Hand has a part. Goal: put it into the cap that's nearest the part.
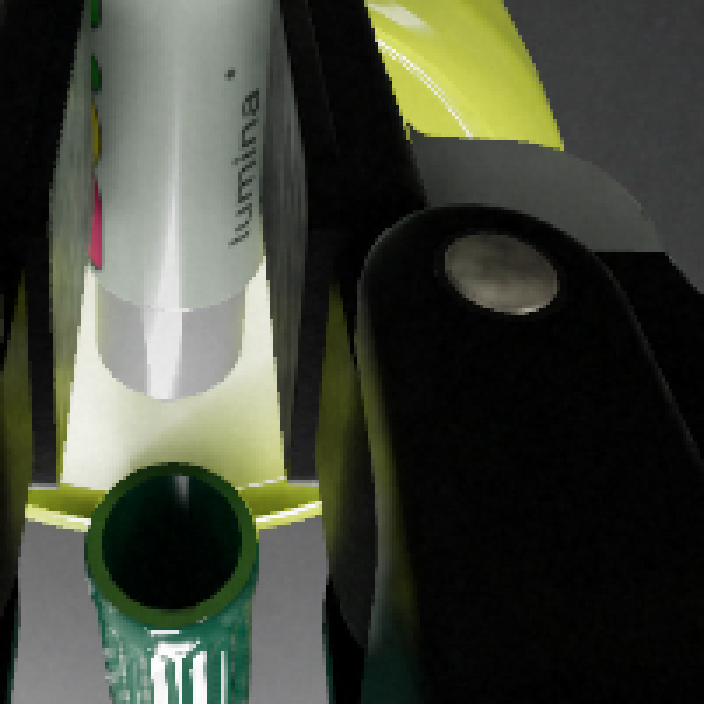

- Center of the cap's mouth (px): (171, 539)
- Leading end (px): (167, 394)
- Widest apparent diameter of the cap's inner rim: 141 px
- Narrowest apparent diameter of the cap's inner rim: 133 px
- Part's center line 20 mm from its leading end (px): (171, 232)
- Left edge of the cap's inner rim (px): (100, 544)
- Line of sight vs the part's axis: 40°
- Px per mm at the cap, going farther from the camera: 9.1
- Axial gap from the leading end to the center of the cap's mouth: 24 mm
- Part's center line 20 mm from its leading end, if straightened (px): (157, 233)
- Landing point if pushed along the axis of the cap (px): (176, 554)

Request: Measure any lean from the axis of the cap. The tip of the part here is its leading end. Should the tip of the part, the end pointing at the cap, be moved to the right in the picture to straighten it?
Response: Yes

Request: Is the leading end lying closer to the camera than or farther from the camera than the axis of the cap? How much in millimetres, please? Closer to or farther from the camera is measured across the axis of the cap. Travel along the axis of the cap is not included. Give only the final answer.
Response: 2 mm closer

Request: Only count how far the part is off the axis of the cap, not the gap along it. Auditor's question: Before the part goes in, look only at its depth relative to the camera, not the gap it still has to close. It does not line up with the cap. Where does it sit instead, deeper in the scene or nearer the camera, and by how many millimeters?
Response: Nearer the camera, 2 mm
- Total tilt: 3°
